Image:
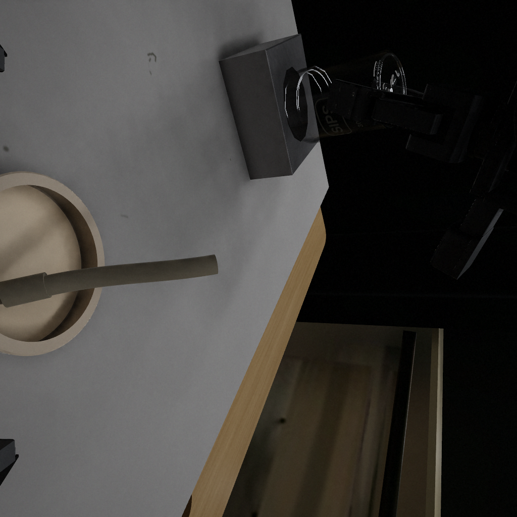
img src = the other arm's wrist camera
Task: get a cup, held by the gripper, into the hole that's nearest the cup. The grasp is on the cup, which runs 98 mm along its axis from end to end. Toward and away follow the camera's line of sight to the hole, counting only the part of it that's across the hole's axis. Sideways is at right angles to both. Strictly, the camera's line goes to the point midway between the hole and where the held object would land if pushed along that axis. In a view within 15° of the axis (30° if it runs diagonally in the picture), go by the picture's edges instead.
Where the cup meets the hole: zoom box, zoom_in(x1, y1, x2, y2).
zoom_in(280, 10, 490, 220)
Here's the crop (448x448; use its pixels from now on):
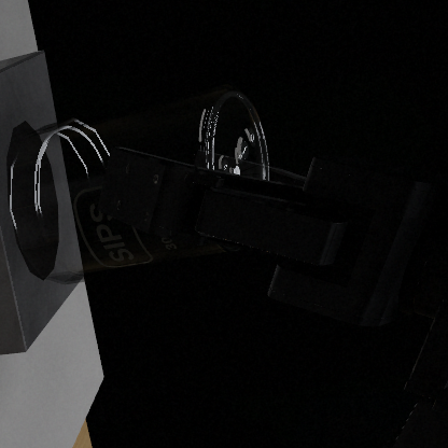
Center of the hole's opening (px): (34, 202)
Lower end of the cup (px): (54, 206)
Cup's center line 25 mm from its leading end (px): (97, 197)
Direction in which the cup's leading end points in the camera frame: [-0.76, -0.05, 0.65]
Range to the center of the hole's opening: 49.7 cm
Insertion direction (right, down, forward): [-0.90, 0.02, 0.43]
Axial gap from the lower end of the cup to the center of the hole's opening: 10.8 mm
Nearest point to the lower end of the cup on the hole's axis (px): (54, 198)
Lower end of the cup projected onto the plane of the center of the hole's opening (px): (34, 210)
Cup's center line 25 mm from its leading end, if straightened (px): (103, 198)
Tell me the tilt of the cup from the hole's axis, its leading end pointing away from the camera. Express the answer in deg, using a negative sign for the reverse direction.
16
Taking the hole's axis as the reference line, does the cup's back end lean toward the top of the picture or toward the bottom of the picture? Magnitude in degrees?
2° up
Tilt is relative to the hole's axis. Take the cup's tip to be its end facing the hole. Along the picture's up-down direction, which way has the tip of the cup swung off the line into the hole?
Downward
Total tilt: 16°
